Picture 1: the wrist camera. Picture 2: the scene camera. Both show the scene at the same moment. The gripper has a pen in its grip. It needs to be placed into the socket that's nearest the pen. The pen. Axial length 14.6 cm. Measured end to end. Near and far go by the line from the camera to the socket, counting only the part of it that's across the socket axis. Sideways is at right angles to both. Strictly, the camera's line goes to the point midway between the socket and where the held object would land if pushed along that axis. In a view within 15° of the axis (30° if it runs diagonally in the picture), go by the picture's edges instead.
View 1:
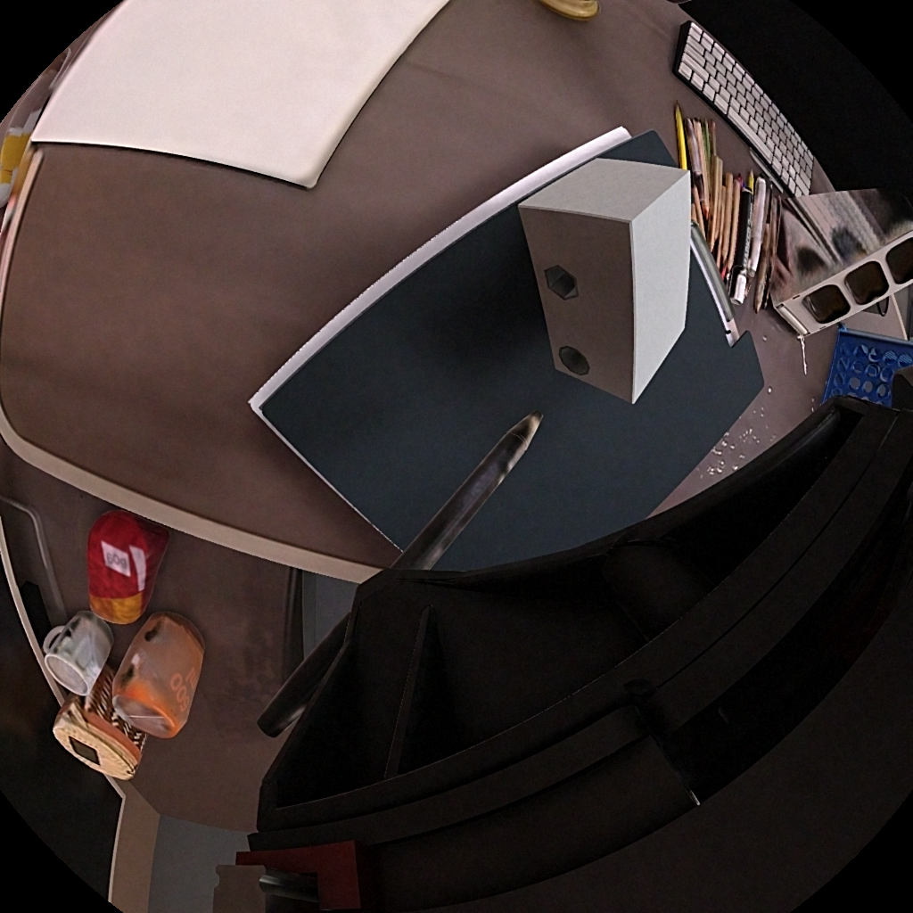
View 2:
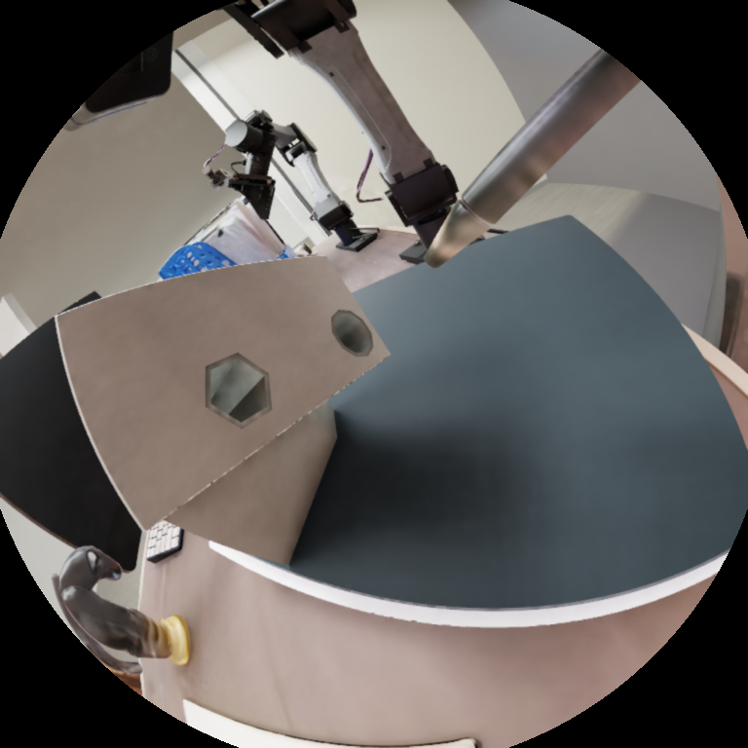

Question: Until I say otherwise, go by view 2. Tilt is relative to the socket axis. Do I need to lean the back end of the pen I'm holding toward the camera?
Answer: No.
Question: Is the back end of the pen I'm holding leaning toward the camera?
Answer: Yes.
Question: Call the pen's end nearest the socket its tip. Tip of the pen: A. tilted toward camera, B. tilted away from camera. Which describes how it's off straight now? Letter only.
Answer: B
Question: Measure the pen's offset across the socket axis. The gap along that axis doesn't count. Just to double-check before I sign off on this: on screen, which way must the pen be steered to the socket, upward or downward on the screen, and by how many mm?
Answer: Downward, 2.6 mm
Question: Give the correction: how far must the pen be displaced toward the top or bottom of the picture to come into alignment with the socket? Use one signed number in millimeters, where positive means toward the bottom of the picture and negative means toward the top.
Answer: +2.6 mm
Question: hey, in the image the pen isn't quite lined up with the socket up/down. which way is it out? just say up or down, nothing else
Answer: up
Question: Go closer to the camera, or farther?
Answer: Closer.
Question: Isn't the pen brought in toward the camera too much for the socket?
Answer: No
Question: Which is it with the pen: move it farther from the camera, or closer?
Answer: Move it closer to the camera, 2.2 mm.
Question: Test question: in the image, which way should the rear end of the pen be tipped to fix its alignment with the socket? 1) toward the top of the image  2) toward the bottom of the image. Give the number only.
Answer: 2
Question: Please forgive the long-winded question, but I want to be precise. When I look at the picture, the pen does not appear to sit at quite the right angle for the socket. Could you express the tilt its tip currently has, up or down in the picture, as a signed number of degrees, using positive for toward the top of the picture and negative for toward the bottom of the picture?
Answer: -11°
